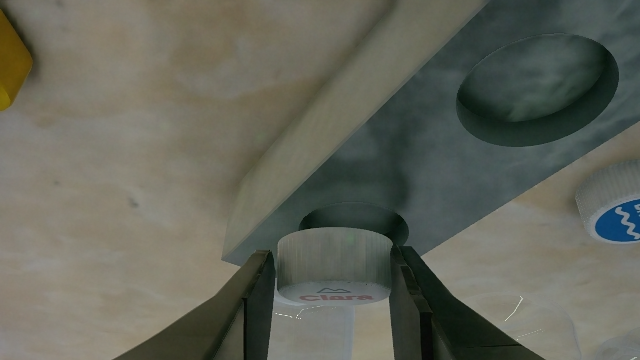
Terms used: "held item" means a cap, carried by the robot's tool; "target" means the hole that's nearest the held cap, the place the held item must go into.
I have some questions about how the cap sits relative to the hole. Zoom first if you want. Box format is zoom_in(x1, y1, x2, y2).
zoom_in(160, 80, 440, 360)
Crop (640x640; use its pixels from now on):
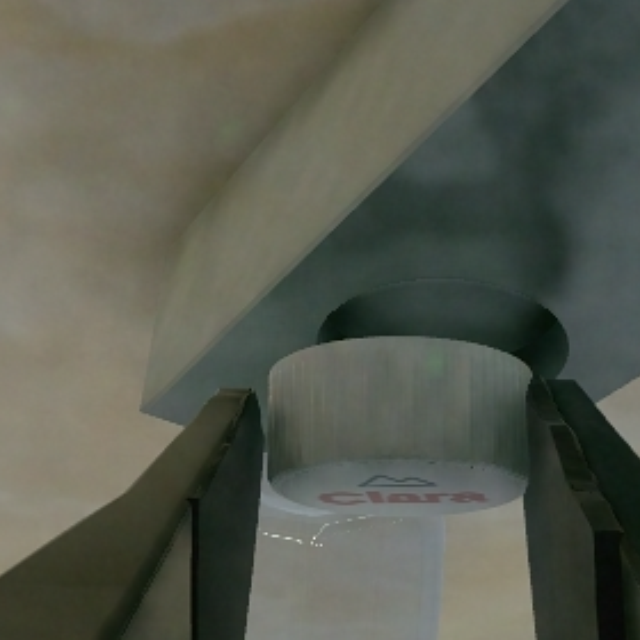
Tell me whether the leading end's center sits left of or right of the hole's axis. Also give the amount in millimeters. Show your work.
Leading end at (400, 380), hole at (441, 351)
Gap along the axis ≈ 7.5 mm
Pushed straight in, it lands at (401, 326)
Its miss has a component of 40.1 px left
Scale that way ≈ 8.2 px/mm
Offset = 40.1 / 8.2 = 4.9 mm
Answer: 4.9 mm left
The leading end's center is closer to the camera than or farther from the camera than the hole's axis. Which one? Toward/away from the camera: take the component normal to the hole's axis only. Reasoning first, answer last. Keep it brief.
Leading end at (400, 380), hole at (441, 351)
Gap along the axis ≈ 7.5 mm
Pushed straight in, it lands at (401, 326)
Its miss has a component of 24.4 px closer to the camera
Scale that way ≈ 4.43 px/mm
Offset = 24.4 / 4.43 = 5.5 mm
Answer: Closer
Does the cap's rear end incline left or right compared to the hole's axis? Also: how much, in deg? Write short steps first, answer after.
Leading end at (400, 380)
10 mm back along its center line: (400, 464)
If it were straight, that would be at (398, 457)
The difference has a component of 2.0 px right
At about 8.87 px/mm, that's 2.0 / 8.87 = 0.2 mm
Its rear end leans asin(0.2 / 10) = 1° that way, so its leading end points left
Answer: 1° right
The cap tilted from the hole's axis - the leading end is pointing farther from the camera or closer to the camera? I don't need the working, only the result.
Closer
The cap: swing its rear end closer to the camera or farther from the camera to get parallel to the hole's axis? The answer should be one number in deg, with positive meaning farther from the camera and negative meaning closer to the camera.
-13
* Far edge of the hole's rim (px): (439, 414)
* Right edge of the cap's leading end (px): (532, 380)
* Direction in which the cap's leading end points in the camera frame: [0.01, -0.91, 0.41]
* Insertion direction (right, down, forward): [0.04, -0.79, 0.61]
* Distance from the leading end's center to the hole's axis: 7.4 mm
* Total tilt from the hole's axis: 13°
